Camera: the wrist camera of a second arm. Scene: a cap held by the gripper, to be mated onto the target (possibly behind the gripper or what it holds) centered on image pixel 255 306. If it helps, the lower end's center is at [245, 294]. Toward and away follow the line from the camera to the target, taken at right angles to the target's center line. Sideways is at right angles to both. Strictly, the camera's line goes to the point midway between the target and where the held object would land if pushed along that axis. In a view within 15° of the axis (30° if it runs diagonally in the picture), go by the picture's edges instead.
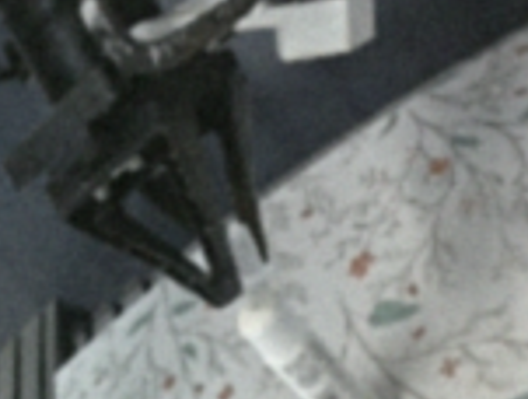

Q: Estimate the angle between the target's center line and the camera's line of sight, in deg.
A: 56°
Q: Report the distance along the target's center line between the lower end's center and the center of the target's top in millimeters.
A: 8 mm
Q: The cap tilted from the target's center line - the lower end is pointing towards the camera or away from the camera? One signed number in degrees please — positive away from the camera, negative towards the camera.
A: -19
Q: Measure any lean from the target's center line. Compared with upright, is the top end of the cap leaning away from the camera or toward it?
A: away
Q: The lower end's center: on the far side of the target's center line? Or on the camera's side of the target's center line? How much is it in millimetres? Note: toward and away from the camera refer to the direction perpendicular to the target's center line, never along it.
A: Unclear from this view: somewhere between 2 mm to the camera's side and 9 mm to the far side. I'd look again from closer, or from another side.
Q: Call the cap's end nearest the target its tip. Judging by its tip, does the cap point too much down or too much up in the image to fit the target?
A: down
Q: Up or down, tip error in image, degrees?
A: Down 15°
